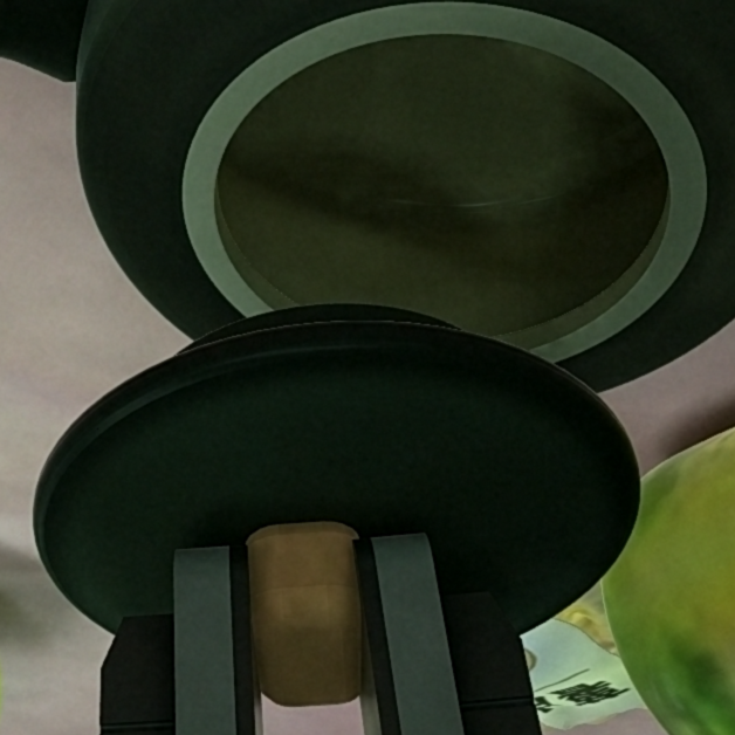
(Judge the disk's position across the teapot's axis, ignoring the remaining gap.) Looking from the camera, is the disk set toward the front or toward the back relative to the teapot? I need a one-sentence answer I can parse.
It is set toward the back.

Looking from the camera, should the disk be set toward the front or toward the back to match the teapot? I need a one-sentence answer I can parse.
It should be set toward the front.

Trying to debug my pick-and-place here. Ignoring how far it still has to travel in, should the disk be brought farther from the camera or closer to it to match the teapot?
Closer

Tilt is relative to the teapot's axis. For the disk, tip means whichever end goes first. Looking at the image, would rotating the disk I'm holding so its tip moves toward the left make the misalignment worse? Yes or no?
Yes

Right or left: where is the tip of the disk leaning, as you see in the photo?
left

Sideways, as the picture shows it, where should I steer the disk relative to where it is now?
Further right

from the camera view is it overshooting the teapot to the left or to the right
to the left

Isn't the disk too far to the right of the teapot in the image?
No
